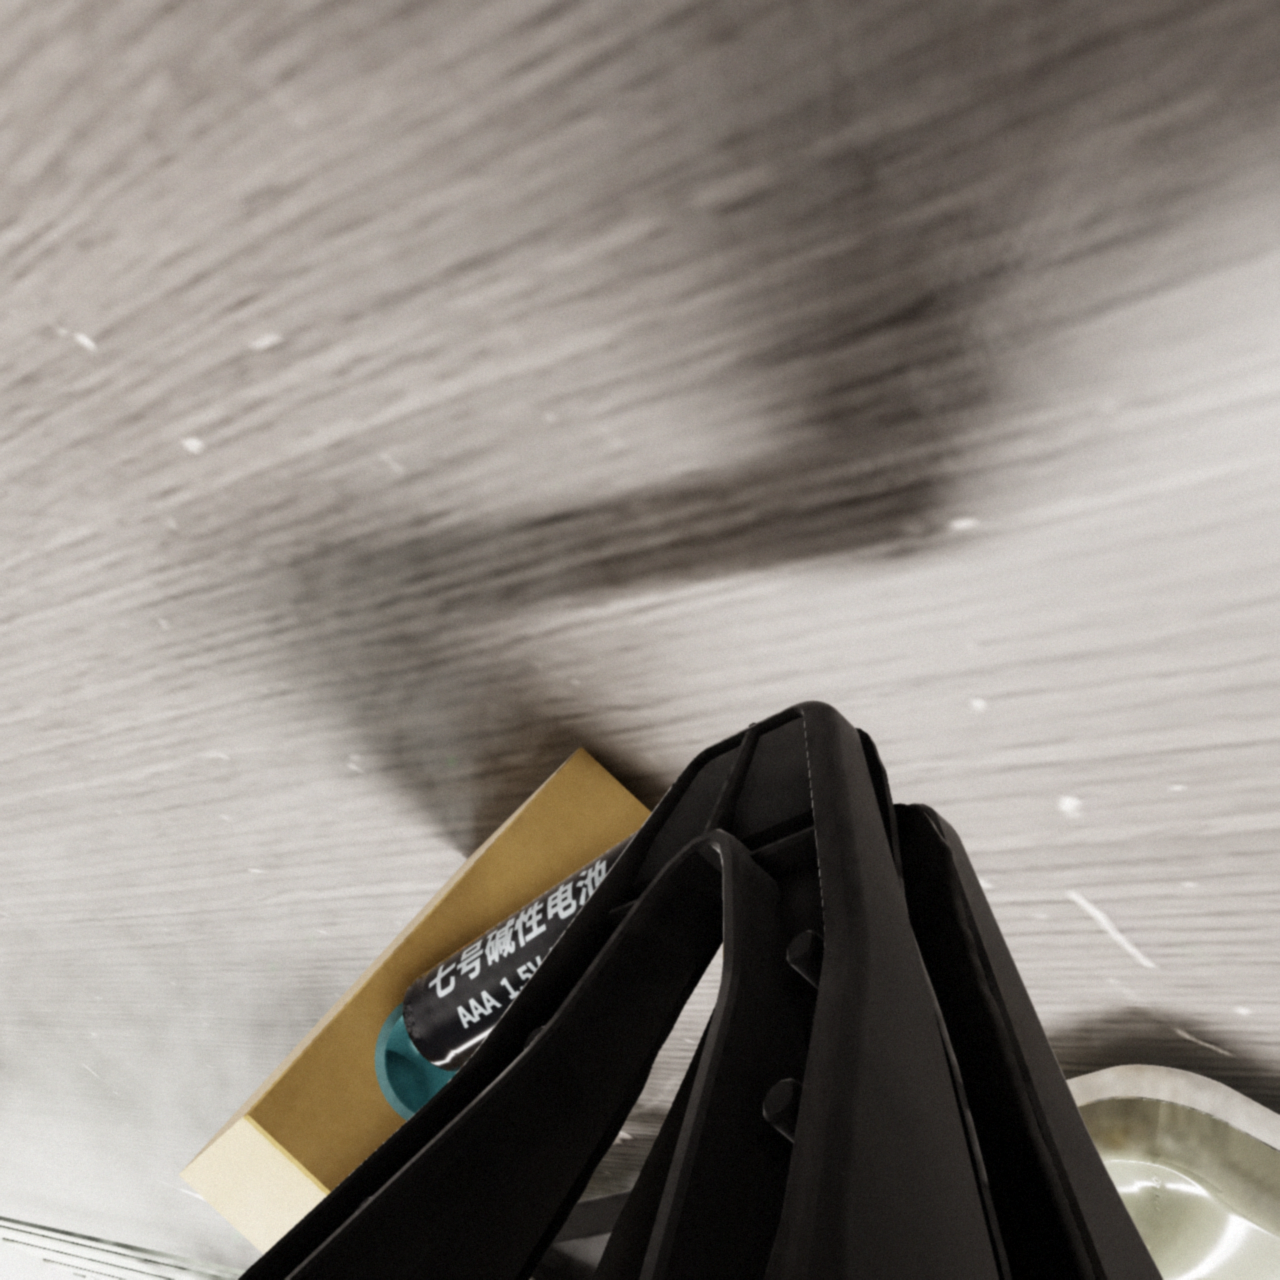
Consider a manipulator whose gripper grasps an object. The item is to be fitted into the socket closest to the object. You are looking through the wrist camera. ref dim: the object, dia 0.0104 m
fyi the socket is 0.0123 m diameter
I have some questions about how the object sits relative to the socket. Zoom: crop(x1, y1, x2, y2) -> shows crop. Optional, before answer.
crop(280, 870, 580, 1170)
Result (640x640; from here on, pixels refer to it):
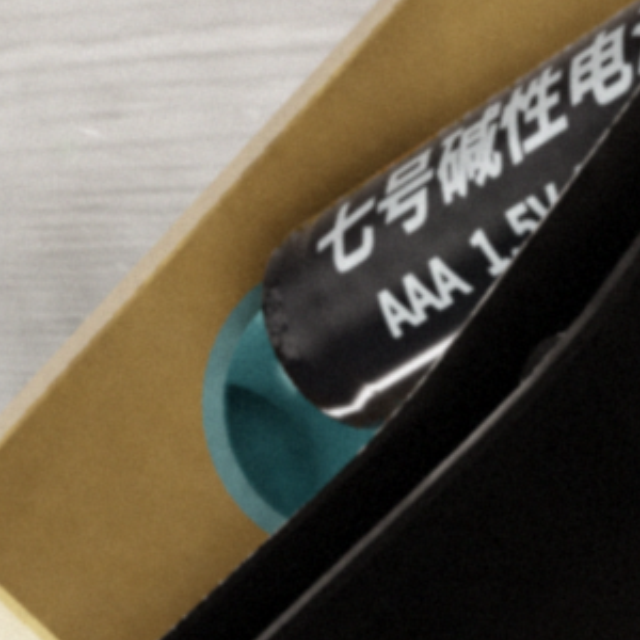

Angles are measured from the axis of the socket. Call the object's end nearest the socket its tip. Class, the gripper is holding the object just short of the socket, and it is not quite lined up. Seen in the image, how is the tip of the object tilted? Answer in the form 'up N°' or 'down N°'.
down 15°

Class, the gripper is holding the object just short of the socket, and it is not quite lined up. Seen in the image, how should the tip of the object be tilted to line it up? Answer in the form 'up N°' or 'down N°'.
up 15°

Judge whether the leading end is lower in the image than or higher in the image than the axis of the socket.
higher

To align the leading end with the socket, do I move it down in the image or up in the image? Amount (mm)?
down, 2.6 mm

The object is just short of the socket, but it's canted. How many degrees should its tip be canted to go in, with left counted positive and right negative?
-23°

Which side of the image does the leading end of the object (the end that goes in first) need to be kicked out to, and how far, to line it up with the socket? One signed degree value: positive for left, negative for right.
-23°
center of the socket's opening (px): (349, 403)
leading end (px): (338, 331)
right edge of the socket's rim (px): (471, 413)
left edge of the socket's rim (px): (223, 392)
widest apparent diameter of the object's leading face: 221 px
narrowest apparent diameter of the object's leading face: 150 px
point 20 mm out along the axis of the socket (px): (482, 314)
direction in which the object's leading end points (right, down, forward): [-0.71, 0.53, 0.46]
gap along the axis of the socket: 3.1 mm
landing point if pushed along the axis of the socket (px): (319, 345)
